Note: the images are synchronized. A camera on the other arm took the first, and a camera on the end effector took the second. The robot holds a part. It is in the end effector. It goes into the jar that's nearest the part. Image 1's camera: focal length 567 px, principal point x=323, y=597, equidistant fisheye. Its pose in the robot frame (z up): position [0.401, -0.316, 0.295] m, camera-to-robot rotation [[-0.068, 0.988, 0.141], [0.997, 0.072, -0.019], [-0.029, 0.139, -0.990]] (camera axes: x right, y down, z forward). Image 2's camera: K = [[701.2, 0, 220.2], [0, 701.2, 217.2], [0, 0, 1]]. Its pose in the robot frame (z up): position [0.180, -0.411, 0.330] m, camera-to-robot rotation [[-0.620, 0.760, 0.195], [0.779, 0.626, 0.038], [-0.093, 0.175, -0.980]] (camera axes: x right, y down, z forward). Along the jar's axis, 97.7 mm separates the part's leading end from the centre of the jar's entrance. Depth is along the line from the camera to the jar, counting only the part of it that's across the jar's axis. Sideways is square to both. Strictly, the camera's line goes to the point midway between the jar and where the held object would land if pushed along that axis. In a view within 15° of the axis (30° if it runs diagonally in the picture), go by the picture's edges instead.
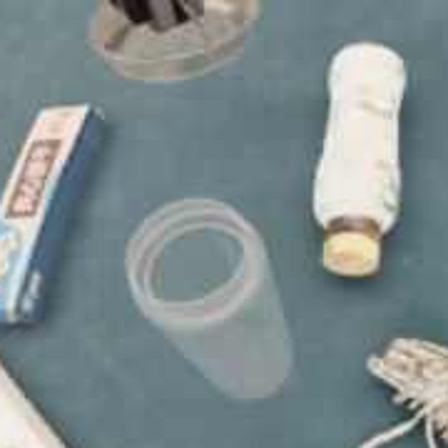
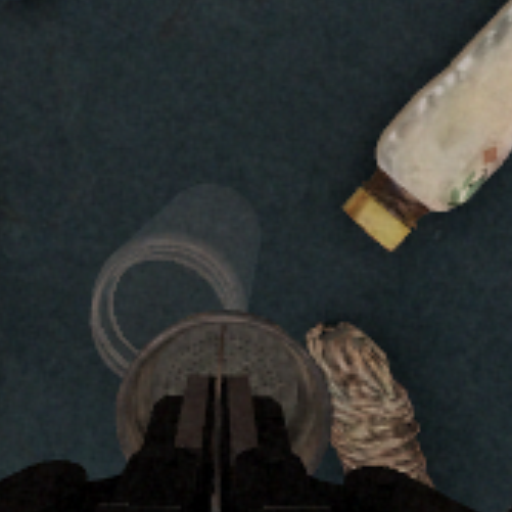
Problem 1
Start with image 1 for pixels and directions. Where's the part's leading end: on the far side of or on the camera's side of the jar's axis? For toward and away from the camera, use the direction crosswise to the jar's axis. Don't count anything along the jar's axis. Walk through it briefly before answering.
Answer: Image 1: leading end at x=179, y=43, jar at x=185, y=249
Image 2: leading end at x=224, y=390, jar at x=160, y=324
Let g be the gap along the axis, d the offset away from image 1's camera, and s the offset to the right in image 1
s ≈ 30.4 mm
In image 1 it looks 67.5 mm out along the axis: 0.52 g + 0.85 d - 0.09 s = 67.5
In image 2 it looks 7.0 mm out along the axis: 0.36 g - 0.89 d - 0.26 s = 7.0
Solving: g = 97.8 mm, d = 22.8 mm
So: far side

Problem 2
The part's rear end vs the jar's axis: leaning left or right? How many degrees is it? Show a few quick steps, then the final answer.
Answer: Leading end at x=179, y=43
10 mm back along its center line: x=175, y=22
If it were straight, that would be at x=172, y=22
The difference has a component of 3.1 px right
At about 3.31 px/mm, that's 3.1 / 3.31 = 0.9 mm
Its rear end leans asin(0.9 / 10) = 5° that way, so its leading end points left
So: right, 5°

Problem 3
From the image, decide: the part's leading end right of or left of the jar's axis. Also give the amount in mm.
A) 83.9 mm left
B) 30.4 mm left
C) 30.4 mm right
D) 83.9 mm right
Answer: C
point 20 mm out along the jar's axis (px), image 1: x=173, y=229
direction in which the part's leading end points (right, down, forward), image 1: [-0.06, -0.11, 0.99]
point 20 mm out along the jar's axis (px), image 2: x=150, y=341
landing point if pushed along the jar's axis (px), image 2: x=245, y=287
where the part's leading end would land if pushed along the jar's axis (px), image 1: x=231, y=186
